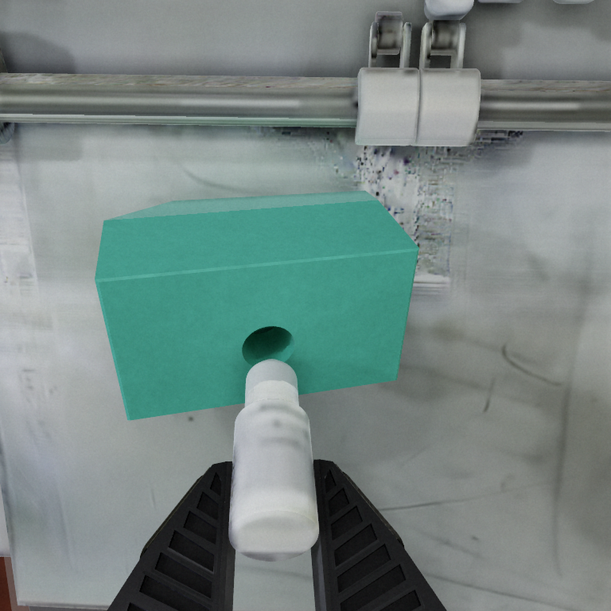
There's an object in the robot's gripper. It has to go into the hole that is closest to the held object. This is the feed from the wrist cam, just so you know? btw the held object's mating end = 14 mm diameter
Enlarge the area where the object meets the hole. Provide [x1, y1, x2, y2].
[150, 300, 380, 530]
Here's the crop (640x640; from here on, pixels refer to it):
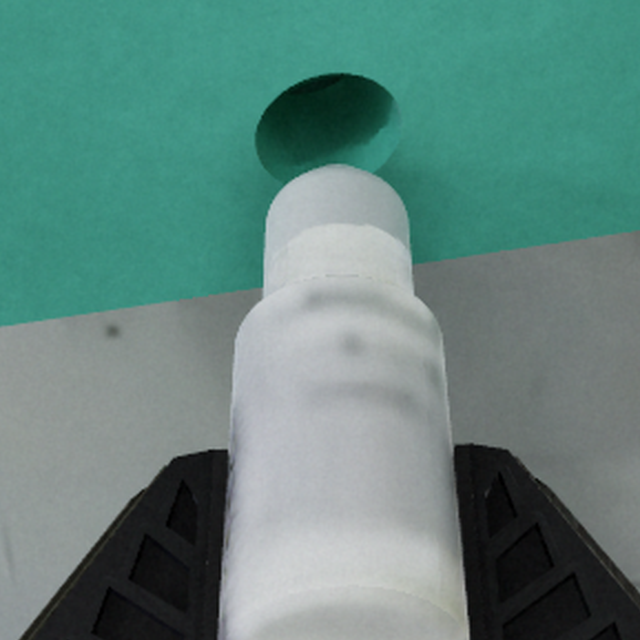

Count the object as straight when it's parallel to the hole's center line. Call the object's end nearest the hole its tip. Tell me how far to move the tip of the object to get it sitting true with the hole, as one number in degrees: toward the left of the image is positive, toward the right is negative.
10°

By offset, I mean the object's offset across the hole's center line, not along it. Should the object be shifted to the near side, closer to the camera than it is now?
Yes

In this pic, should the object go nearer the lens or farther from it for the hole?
Nearer
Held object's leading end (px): (336, 185)
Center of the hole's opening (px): (329, 133)
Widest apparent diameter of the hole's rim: 150 px
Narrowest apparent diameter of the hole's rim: 113 px
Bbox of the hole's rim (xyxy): [254, 73, 401, 190]
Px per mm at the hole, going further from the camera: 7.5
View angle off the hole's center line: 40 deg
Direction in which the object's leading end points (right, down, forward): [-0.06, -0.58, 0.81]
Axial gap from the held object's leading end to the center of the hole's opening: 3.0 mm
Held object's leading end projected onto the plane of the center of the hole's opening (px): (331, 167)
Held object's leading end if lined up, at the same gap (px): (334, 152)
